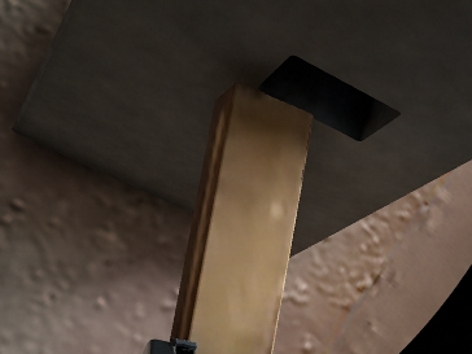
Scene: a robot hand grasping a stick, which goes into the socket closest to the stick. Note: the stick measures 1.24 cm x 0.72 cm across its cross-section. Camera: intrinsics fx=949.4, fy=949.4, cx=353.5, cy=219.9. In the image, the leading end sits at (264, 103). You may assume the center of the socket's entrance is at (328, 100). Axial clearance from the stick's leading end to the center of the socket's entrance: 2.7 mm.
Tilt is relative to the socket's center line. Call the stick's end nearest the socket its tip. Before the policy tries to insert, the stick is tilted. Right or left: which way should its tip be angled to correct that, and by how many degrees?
Right, 9 degrees

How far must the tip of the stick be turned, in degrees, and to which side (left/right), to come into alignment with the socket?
9 degrees, right

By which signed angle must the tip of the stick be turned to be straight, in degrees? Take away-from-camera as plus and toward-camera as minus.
+4°

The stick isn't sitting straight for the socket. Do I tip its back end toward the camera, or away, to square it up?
Toward
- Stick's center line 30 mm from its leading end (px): (229, 311)
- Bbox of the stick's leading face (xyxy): [214, 80, 315, 124]
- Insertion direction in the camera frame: [0.26, -0.88, 0.40]
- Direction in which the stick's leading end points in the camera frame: [0.13, -0.94, 0.31]
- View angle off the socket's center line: 60 deg
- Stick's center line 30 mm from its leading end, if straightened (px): (194, 298)
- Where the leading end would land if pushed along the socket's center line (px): (270, 87)
